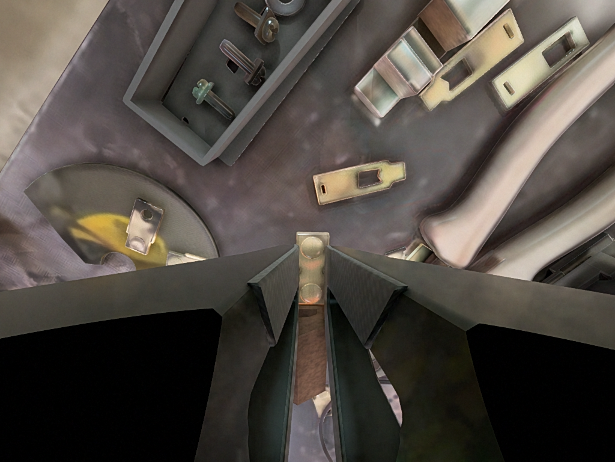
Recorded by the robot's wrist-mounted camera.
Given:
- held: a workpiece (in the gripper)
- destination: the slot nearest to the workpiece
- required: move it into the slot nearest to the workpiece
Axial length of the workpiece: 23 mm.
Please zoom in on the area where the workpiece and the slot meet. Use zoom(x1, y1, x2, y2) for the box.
zoom(250, 190, 390, 330)
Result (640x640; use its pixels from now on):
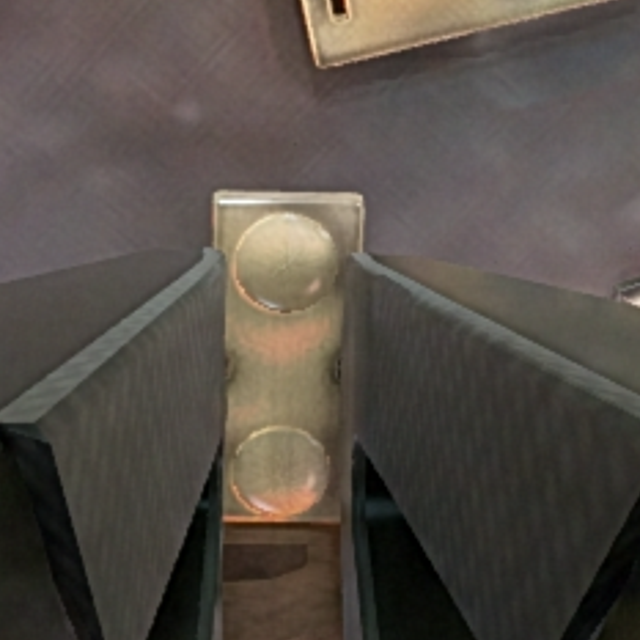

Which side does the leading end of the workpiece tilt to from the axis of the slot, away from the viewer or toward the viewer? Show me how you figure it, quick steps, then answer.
If it were straight, the workpiece would be seen about 54° from end-on
It's seen about 58° from end-on
Its back end leans 58 - 54 = 4° away from the viewer, so its leading end points toward the viewer
Answer: toward

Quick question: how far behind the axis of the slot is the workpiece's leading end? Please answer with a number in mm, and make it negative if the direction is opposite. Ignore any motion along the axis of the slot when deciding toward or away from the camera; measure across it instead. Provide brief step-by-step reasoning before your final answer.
Leading end at (279, 520), slot at (223, 562)
Gap along the axis ≈ 0.9 mm
Pushed straight in, it lands at (279, 531)
Its miss has a component of 31.3 px away from the viewer
Scale that way ≈ 9.19 px/mm
Offset = 31.3 / 9.19 = 3.4 mm
Answer: 3.4

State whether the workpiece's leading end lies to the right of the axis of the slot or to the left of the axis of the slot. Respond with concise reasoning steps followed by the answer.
Leading end at (279, 520), slot at (223, 562)
Gap along the axis ≈ 0.9 mm
Pushed straight in, it lands at (279, 531)
Its miss has a component of 55.3 px to the right
Scale that way ≈ 14.73 px/mm
Offset = 55.3 / 14.73 = 3.8 mm
Answer: right

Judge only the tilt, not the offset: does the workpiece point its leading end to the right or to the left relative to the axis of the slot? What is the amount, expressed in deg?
left, 1 deg

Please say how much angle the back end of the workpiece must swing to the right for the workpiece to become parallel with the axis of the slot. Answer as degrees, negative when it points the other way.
-1

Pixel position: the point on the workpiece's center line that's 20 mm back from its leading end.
(287, 248)

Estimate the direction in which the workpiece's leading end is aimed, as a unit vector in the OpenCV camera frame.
[-0.02, 0.95, 0.30]

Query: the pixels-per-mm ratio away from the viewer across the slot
9.5

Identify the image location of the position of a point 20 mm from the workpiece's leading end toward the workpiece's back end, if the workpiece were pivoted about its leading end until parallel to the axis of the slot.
(284, 255)
